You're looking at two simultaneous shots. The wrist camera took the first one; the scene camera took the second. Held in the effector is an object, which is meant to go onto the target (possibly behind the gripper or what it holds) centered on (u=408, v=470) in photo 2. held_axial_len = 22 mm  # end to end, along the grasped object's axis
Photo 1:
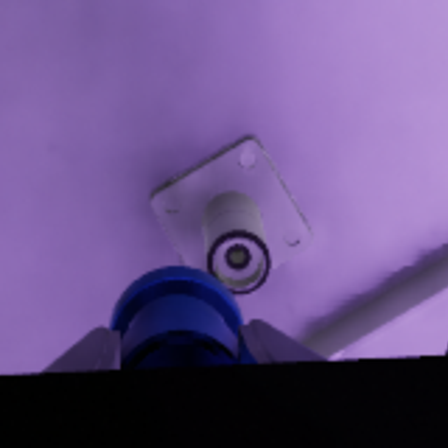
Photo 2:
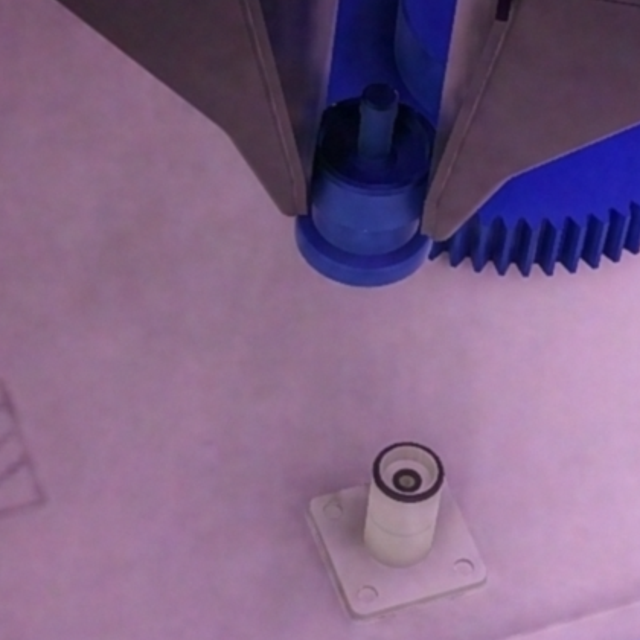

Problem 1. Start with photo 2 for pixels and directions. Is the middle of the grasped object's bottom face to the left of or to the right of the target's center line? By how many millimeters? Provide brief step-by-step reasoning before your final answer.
Leading end at (363,236), target at (408,470)
Gap along the axis ≈ 33.4 mm
Pushed straight on, it lands at (342,414)
Its miss has a component of 72.9 px left
Scale that way ≈ 8.54 px/mm
Offset = 72.9 / 8.54 = 8.5 mm
Answer: left, 8.5 mm
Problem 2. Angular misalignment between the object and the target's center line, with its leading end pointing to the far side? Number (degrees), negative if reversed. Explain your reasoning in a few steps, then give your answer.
Leading end at (363,236)
20 mm back along its center line: (378,110)
If it were straight, that would be at (377,110)
The difference has a component of 0.2 px to the far side
At about 7.4 px/mm, that's 0.2 / 7.4 = 0.0 mm
Its back end leans asin(0.0 / 20) = 0° that way
Answer: 0
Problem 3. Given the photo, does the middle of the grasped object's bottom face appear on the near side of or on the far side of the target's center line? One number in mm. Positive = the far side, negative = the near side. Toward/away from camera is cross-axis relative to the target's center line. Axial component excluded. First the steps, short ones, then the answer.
Photo 2: leading end at (363,236), target at (408,470)
Photo 1: leading end at (176,332), target at (238,263)
Let g be the gap along the axis, d the offset away from photo 2's camera, and s the offset to the right in photo 2
s ≈ -8.5 mm
In photo 2 it looks 24.0 mm out along the axis: 0.56 g + 0.83 d + 0.02 s = 24.0
In photo 1 it looks 5.7 mm out along the axis: 0.37 g - 0.92 d + 0.09 s = 5.7
Solving: g = 33.6 mm, d = 6.5 mm
Answer: 6.5
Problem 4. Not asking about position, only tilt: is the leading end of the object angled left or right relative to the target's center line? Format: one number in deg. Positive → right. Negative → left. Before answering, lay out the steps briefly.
Leading end at (363,236)
20 mm back along its center line: (378,110)
If it were straight, that would be at (377,110)
The difference has a component of 0.8 px right
At about 9.98 px/mm, that's 0.8 / 9.98 = 0.1 mm
Its back end leans asin(0.1 / 20) = 0° that way
Answer: 0
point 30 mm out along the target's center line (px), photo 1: (256,373)
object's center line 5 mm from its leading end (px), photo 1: (177,353)
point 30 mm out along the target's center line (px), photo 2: (433,314)
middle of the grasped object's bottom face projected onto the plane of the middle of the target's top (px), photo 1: (170,217)
